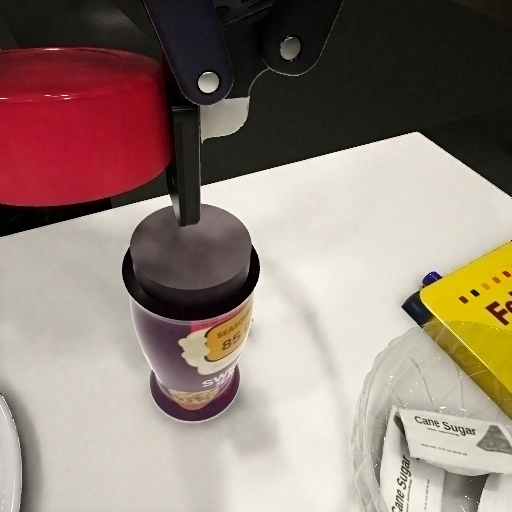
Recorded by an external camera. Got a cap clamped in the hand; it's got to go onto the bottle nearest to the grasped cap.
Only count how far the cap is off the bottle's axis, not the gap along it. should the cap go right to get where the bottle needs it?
yes
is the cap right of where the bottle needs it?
no
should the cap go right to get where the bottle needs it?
yes
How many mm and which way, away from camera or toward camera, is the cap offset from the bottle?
3 mm toward the camera.
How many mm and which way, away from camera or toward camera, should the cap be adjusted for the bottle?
3 mm away from the camera.
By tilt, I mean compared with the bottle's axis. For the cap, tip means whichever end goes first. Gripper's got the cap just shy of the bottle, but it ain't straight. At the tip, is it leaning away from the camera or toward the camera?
Toward
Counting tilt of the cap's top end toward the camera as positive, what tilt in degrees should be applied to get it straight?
11°
